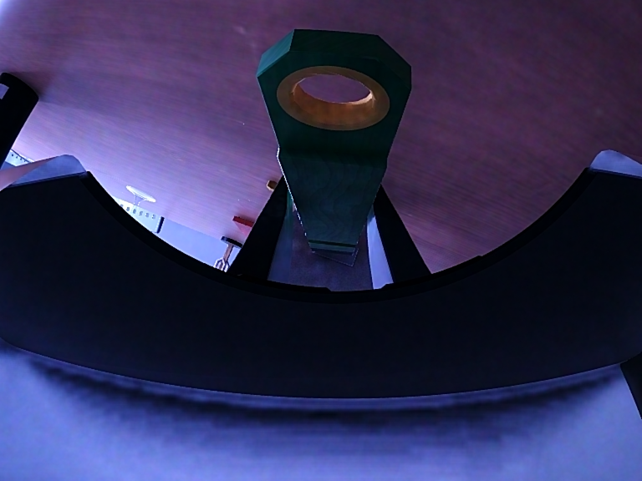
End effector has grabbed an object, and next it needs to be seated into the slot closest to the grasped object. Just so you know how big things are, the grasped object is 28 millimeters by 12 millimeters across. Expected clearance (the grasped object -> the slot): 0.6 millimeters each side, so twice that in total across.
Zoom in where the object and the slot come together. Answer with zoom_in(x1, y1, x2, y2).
zoom_in(260, 170, 380, 290)
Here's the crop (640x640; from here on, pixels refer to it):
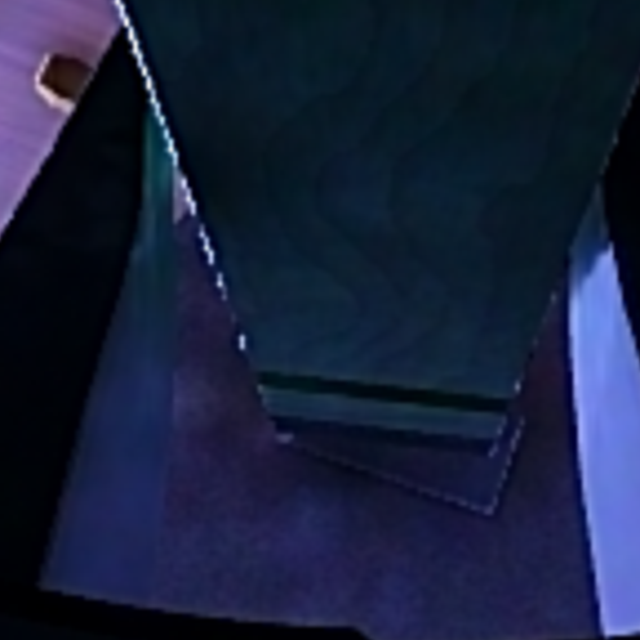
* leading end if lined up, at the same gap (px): (400, 427)
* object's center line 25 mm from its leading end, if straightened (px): (389, 347)
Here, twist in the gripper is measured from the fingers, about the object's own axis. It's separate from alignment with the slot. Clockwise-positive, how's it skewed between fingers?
+6°
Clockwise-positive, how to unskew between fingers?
-6°
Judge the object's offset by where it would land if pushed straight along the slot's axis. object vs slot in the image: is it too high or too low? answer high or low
high
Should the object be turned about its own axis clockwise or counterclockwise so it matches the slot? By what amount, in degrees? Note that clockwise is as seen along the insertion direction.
13° clockwise
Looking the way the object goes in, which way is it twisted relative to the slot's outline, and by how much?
Counterclockwise, 13°
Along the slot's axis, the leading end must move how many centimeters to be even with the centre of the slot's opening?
Unclear when looking along the axis: roughly 0 to 2.1 cm. A look from the side would settle it.
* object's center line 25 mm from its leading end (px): (388, 357)
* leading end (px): (387, 397)
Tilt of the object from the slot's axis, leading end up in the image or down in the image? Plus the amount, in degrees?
3° up
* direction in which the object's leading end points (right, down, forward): [0.03, 0.19, 0.98]
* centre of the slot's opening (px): (400, 429)
